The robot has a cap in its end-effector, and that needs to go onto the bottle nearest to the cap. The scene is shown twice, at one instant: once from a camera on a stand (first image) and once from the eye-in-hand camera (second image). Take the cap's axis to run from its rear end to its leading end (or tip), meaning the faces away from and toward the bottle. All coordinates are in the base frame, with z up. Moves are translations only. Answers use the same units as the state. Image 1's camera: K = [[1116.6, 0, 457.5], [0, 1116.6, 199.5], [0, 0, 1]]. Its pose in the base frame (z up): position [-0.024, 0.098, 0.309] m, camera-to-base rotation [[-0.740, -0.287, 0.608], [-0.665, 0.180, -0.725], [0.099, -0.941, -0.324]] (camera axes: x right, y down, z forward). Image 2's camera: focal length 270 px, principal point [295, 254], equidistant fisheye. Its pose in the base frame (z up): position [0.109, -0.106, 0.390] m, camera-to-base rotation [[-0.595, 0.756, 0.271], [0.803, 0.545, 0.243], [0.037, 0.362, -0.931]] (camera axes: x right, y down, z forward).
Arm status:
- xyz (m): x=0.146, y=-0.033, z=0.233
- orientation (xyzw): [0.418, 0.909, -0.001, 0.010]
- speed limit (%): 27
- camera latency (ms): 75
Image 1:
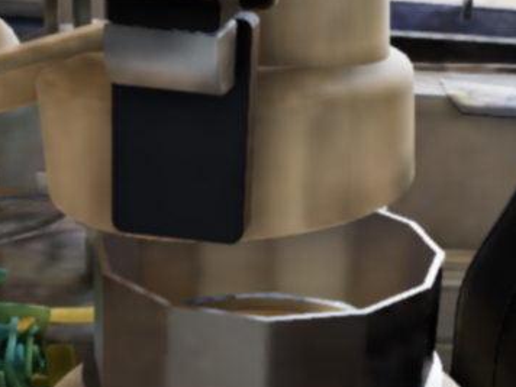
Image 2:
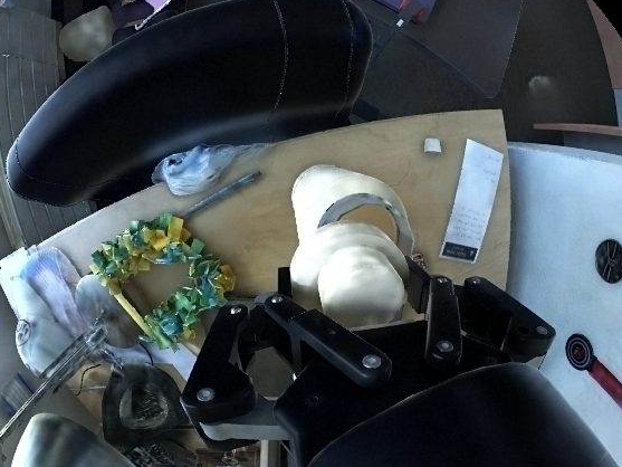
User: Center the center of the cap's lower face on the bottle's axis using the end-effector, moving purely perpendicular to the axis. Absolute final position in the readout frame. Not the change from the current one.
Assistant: x=0.126, y=-0.026, z=0.233

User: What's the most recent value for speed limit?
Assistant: 27%
